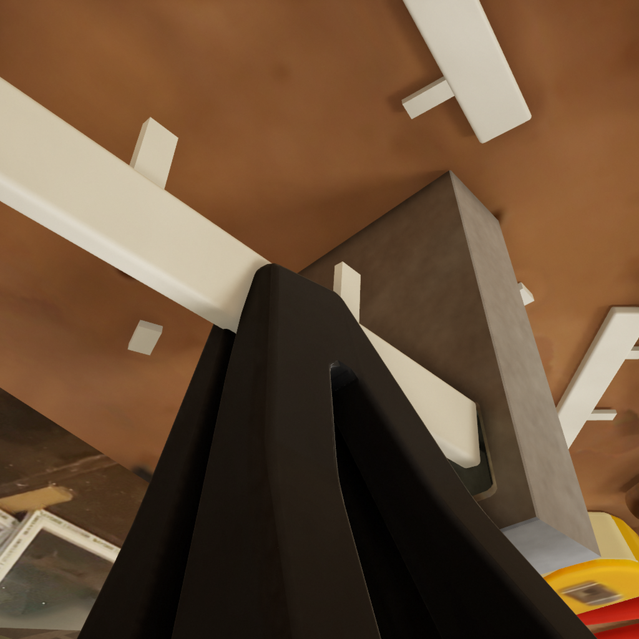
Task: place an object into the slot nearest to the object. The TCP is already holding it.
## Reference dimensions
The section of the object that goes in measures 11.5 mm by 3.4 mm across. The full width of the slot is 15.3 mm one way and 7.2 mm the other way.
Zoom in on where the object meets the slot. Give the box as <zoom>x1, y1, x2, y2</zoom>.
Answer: <zoom>360, 360, 560, 560</zoom>
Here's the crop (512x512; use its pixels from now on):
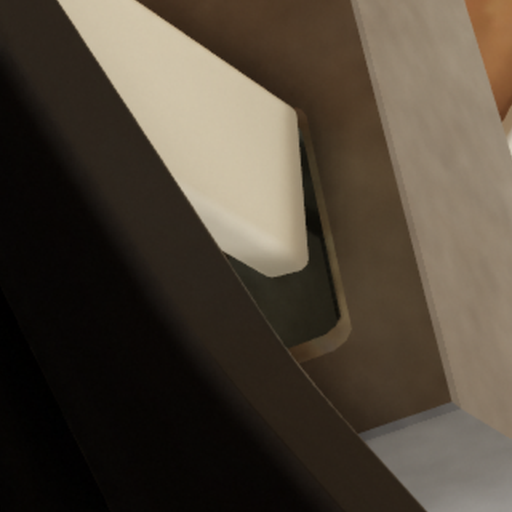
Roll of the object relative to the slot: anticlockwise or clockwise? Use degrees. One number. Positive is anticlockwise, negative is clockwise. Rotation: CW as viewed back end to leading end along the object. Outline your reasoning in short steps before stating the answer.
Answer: Across its leading end, its midline runs from (279, 114) to (291, 277)
Matched to the slot, that would run from (269, 118) to (301, 274)
So it's rolled about 8° clockwise
Final answer: -8
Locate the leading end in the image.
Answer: (285, 193)
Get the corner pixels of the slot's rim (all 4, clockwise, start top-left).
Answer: (210, 158), (298, 117), (344, 327), (246, 364)
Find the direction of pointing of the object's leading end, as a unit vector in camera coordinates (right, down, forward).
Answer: [0.68, 0.45, 0.57]
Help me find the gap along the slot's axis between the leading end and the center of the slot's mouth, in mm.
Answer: 1.0 mm
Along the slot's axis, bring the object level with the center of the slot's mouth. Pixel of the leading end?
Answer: (292, 199)
